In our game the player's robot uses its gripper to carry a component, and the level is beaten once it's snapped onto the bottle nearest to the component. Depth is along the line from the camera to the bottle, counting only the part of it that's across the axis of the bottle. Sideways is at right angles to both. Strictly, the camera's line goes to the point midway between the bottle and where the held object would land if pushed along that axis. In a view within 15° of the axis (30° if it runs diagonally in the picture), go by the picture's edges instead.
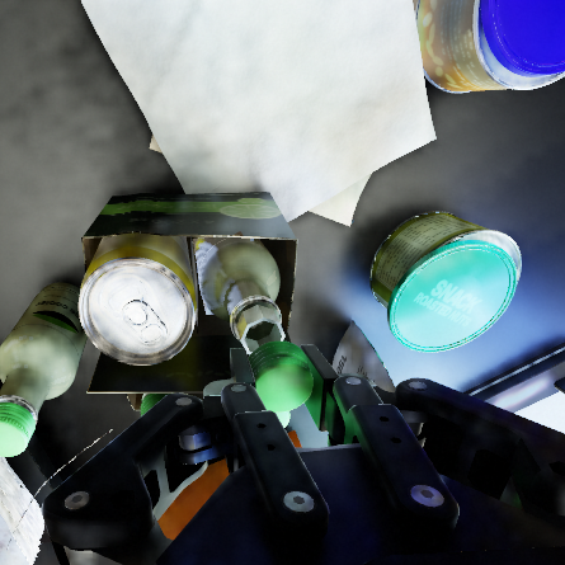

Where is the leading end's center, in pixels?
(274, 364)
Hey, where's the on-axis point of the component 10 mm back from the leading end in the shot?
(278, 379)
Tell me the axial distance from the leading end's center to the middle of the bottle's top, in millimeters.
19.3
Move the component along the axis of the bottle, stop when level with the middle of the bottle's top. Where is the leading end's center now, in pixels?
(265, 342)
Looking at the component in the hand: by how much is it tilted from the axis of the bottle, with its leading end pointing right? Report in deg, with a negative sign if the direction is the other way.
4
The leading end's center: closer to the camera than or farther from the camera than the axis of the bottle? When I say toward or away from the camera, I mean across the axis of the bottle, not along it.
farther
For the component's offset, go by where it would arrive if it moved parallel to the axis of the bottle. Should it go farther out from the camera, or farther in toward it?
Farther in toward the camera, 2.4 mm.
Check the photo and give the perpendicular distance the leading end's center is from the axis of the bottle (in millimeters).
2.5
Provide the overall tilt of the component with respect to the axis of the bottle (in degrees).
5
